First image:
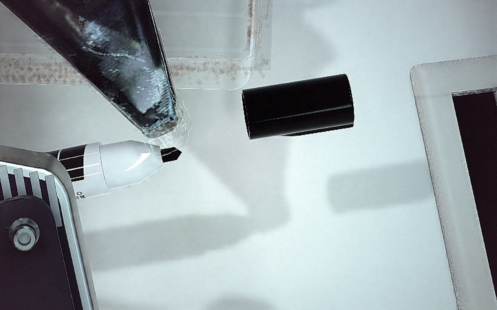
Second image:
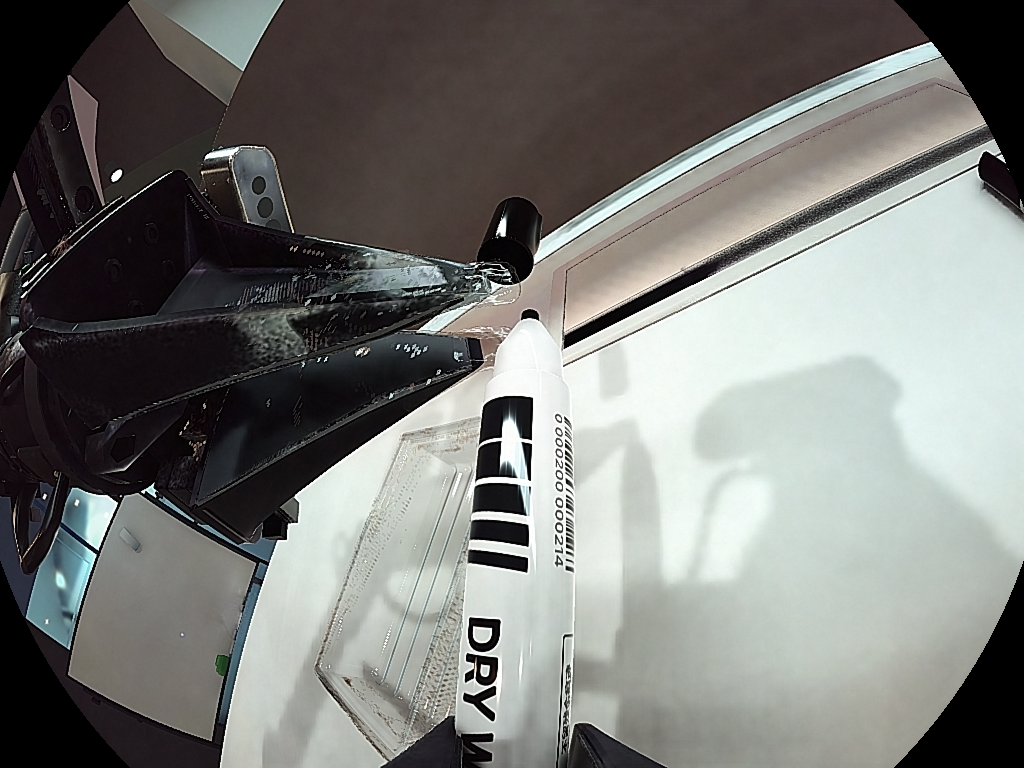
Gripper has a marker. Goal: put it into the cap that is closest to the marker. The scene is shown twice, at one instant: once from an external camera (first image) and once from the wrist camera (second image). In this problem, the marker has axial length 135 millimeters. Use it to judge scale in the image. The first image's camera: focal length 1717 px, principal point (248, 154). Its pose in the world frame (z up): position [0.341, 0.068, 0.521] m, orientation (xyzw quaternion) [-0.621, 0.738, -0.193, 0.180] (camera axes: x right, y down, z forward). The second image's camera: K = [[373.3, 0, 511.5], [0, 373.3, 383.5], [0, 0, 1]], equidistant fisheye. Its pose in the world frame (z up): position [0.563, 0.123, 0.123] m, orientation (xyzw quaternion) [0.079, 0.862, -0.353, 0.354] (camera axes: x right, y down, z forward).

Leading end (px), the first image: (182, 152)
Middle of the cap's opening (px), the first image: (245, 115)
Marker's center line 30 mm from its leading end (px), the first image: (82, 171)
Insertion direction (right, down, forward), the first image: [0.99, -0.16, 0.06]
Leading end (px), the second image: (530, 309)
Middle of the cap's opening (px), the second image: (505, 261)
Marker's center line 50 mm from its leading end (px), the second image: (521, 545)
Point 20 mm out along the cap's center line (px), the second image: (494, 306)
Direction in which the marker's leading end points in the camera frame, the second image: [0.05, -0.80, 0.60]
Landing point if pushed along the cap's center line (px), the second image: (535, 264)
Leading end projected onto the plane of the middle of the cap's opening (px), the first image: (249, 141)
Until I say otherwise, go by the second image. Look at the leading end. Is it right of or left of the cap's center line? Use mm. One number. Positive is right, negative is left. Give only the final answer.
8.0
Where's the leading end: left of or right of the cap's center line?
Right
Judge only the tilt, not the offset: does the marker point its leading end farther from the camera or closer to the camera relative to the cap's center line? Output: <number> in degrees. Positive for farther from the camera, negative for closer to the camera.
-5
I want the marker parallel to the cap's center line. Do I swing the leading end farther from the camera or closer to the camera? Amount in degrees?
Farther, 5°
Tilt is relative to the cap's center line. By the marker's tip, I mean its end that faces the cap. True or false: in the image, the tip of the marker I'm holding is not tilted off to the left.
False
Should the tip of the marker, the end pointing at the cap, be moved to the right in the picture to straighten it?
Yes
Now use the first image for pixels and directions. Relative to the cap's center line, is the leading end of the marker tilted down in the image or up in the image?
Up
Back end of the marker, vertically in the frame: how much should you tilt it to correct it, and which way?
2°, up
